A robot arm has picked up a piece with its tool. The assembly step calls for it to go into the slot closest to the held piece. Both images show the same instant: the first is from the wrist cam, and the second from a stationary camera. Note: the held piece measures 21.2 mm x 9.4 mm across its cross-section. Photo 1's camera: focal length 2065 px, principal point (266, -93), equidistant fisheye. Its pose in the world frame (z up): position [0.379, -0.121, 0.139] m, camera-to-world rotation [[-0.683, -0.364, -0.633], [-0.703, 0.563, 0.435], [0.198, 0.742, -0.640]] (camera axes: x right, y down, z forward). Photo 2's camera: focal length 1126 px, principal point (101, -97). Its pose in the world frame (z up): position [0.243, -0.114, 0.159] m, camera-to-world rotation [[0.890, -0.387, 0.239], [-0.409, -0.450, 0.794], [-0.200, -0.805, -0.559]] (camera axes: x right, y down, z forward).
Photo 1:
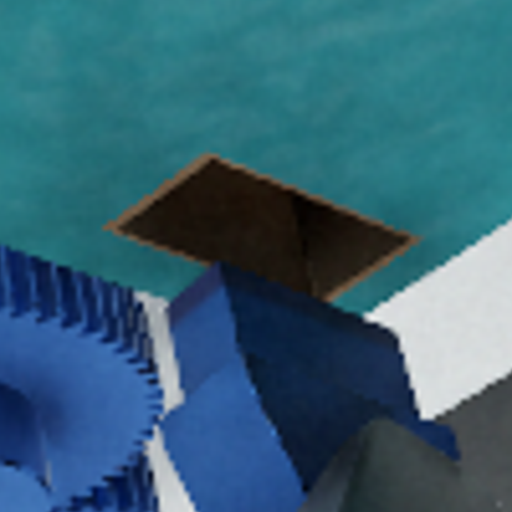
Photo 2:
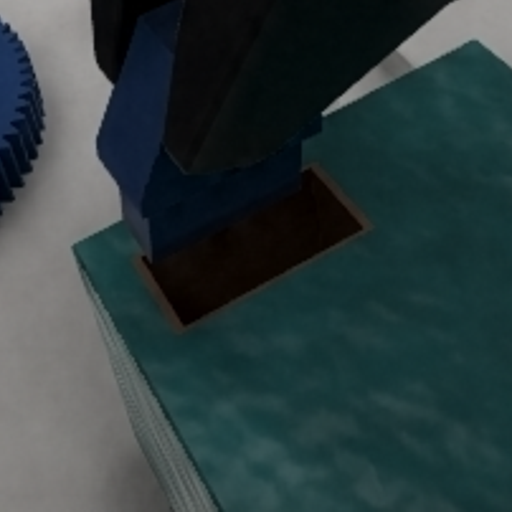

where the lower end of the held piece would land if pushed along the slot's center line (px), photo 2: (219, 238)
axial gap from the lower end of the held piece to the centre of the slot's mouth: 6 mm
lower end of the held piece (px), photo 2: (212, 205)
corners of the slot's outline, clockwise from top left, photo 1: (115, 229), (212, 158), (411, 238), (317, 301)
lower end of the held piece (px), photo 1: (283, 319)
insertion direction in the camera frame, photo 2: [0.20, 0.80, 0.56]
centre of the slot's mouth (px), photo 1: (268, 234)
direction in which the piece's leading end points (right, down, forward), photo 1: [-0.18, -0.66, 0.73]
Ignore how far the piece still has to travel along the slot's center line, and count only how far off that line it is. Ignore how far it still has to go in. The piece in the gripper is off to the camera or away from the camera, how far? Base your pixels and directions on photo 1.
Away from the camera, 3 mm.
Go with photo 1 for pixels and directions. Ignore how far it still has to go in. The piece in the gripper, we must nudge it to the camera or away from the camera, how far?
To the camera, 3 mm.
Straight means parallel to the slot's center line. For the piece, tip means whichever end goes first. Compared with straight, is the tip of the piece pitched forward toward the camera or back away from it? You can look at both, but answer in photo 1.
The tip is pitched back away from the camera.
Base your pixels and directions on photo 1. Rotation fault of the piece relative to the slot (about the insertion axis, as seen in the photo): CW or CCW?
CCW
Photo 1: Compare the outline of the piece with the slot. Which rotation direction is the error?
Counterclockwise
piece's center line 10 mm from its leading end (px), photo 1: (309, 427)
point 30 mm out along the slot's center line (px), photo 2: (210, 39)
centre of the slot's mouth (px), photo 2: (250, 242)
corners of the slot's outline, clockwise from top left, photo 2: (140, 256), (310, 167), (364, 228), (184, 327)
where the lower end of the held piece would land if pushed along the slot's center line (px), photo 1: (268, 258)
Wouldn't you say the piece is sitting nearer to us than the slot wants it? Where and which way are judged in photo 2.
No
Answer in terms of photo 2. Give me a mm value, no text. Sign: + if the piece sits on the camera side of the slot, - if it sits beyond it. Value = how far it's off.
-1
